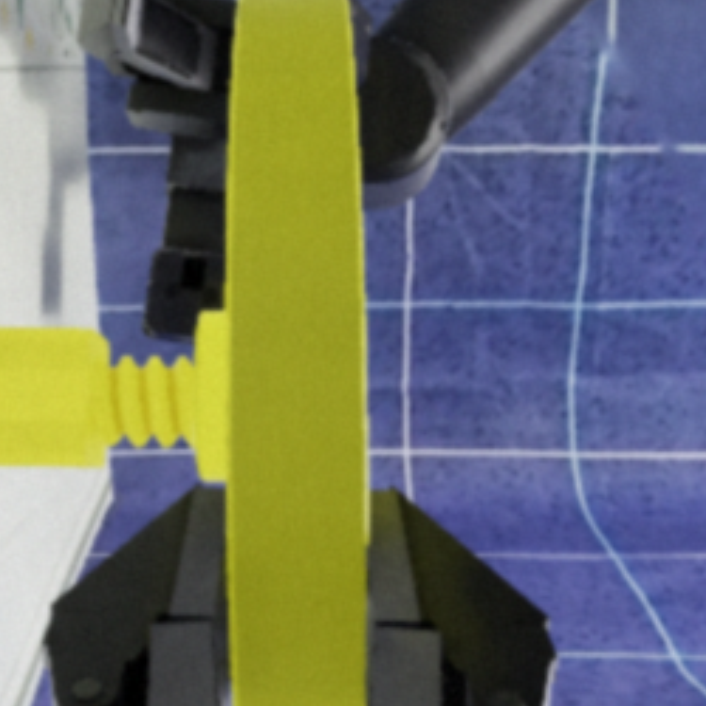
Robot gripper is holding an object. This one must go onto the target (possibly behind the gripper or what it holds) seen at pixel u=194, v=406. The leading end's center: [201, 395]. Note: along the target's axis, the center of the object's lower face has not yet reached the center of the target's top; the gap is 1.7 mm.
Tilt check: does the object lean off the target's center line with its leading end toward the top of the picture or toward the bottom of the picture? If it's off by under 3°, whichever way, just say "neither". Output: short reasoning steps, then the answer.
Leading end at [201, 395]
30 mm back along its center line: [325, 394]
If it were straight, that would be at [325, 396]
The difference has a component of 1.8 px toward the top of the picture
At about 4.17 px/mm, that's 1.8 / 4.17 = 0.4 mm
Its tail end leans asin(0.4 / 30) = 1° that way, so its leading end points toward the bottom of the picture
Answer: neither
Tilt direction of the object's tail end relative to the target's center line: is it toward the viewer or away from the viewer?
toward
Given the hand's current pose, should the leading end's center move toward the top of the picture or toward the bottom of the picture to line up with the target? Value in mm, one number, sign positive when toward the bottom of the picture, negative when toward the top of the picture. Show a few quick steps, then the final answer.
Leading end at [201, 395], target at [194, 406]
Gap along the axis ≈ 1.7 mm
Pushed straight on, it lands at [194, 394]
Its miss has a component of 11.8 px toward the top of the picture
Scale that way ≈ 4.15 px/mm
Offset = 11.8 / 4.15 = 2.8 mm
Answer: 2.8
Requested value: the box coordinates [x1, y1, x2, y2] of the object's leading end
[193, 310, 209, 480]
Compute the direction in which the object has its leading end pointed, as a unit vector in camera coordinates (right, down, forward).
[-1.00, 0.01, 0.10]
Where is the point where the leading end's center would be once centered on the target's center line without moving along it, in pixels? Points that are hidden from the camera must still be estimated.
[201, 406]
